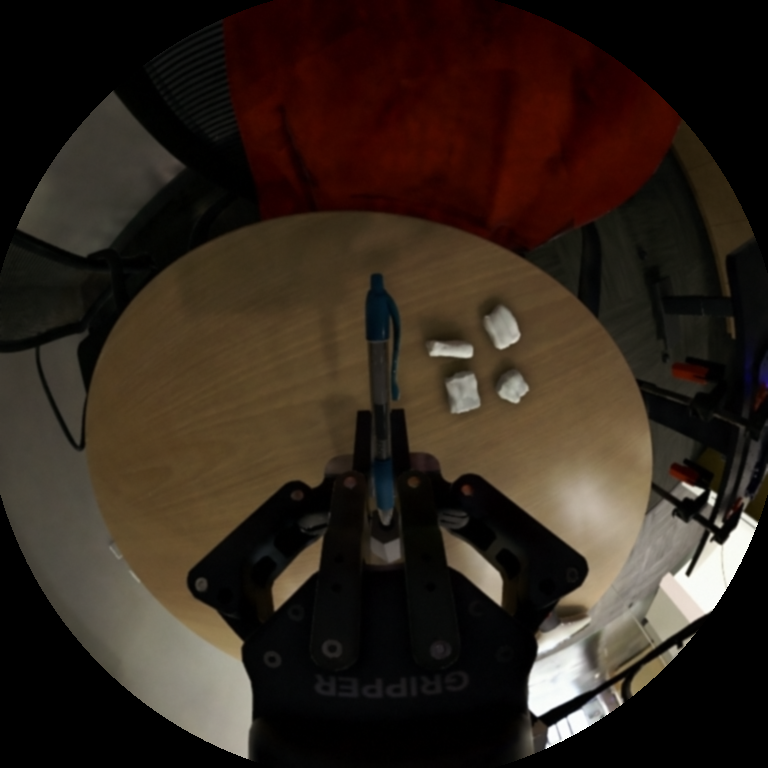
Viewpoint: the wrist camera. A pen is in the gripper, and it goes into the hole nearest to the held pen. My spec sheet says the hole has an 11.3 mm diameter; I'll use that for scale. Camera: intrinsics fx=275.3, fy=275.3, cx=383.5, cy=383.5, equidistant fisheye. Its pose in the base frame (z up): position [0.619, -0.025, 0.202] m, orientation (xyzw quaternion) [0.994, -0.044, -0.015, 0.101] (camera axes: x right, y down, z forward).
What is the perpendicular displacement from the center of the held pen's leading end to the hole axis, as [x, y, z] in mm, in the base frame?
[-0.3, 2.0, -4.5]
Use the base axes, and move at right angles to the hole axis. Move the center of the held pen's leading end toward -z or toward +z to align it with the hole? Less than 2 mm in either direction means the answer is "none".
-z
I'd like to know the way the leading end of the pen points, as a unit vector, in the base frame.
[-0.07, -0.99, -0.15]
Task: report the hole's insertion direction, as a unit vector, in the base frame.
[0.00, -0.92, -0.40]
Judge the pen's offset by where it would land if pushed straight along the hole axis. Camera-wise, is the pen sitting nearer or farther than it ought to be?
nearer
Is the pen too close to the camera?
Yes.
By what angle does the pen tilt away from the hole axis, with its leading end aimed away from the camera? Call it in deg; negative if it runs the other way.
-14
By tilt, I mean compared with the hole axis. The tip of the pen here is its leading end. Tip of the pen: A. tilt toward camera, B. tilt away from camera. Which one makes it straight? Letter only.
B
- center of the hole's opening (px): (386, 523)
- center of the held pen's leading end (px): (386, 523)
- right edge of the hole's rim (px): (395, 521)
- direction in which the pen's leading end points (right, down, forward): [0.03, 0.94, 0.35]
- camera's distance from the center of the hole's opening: 19.0 cm
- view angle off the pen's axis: 41°
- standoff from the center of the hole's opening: 10.8 mm
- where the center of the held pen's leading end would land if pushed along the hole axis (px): (387, 530)
